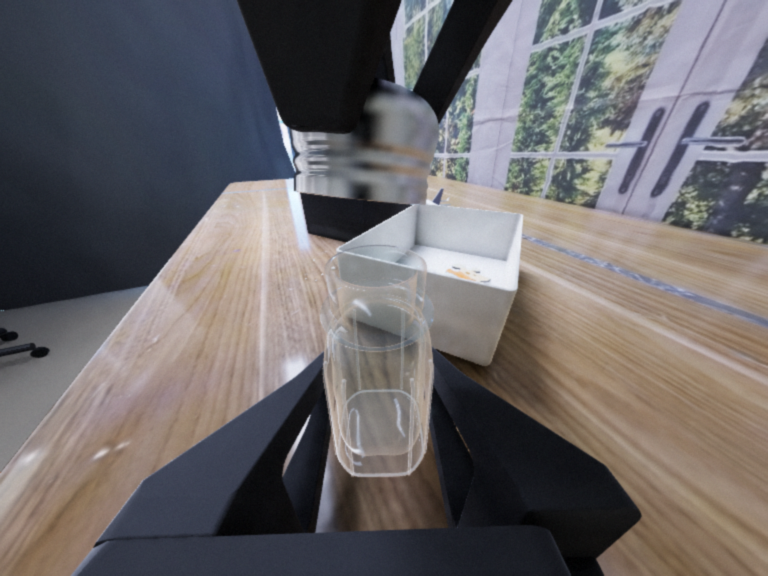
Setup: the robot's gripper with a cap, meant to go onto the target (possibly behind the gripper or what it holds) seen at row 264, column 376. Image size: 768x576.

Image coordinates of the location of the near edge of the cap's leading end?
(362, 200)
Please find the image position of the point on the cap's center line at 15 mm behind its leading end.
(366, 130)
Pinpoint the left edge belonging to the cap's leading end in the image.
(296, 191)
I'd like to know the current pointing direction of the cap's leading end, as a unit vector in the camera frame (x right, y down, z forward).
[-0.10, 0.92, 0.37]
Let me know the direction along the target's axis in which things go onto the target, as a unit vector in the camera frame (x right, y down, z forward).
[0.01, 0.84, 0.54]
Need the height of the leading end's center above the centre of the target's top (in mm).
18.2
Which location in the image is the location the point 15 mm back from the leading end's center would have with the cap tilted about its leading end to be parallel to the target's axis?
(357, 128)
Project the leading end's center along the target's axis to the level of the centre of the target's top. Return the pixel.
(365, 260)
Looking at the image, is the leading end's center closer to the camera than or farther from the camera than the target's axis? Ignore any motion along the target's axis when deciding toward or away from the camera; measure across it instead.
farther
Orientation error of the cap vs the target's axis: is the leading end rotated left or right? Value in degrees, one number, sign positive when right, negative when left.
-7
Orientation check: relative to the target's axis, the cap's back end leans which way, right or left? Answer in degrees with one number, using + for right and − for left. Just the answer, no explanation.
7
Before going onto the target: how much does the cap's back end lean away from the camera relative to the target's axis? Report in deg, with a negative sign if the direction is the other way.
11
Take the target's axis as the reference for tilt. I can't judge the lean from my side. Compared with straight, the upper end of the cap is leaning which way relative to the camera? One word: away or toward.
away
